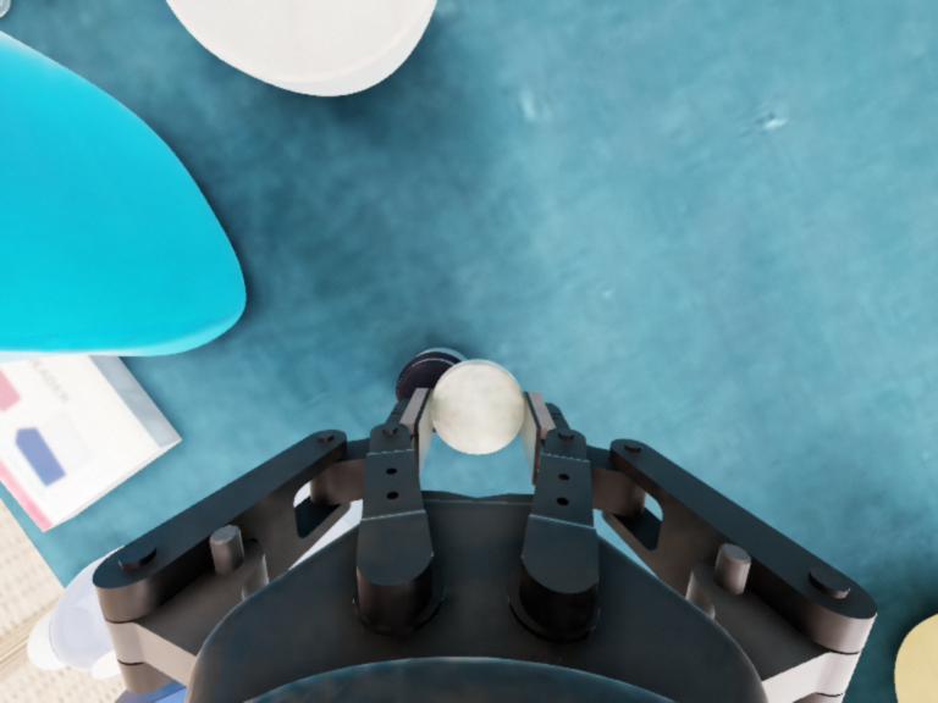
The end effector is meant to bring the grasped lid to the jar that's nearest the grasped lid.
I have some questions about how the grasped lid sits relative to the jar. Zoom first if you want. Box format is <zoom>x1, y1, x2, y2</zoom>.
<zoom>390, 280, 640, 530</zoom>
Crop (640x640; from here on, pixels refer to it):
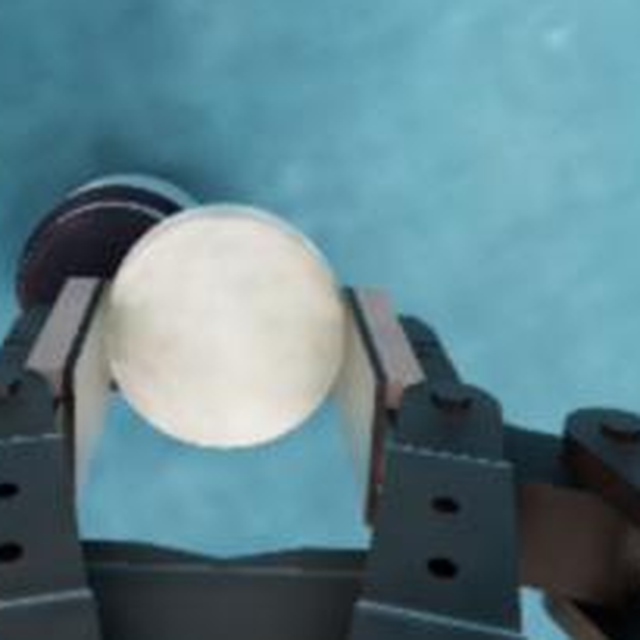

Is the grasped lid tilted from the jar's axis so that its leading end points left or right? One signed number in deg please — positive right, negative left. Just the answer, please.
0

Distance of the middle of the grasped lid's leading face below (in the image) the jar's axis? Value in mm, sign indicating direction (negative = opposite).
0.9

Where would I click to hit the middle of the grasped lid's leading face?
(224, 315)

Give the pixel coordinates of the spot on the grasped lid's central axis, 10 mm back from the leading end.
(224, 335)

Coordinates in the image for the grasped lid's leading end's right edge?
(339, 316)

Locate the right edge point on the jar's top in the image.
(206, 302)

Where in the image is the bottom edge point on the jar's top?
(112, 394)

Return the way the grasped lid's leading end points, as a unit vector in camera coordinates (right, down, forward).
[0.03, -0.19, 0.98]

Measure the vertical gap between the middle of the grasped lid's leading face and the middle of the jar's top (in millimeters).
5.4 mm

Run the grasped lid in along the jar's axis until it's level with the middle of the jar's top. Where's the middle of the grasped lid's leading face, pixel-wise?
(224, 307)
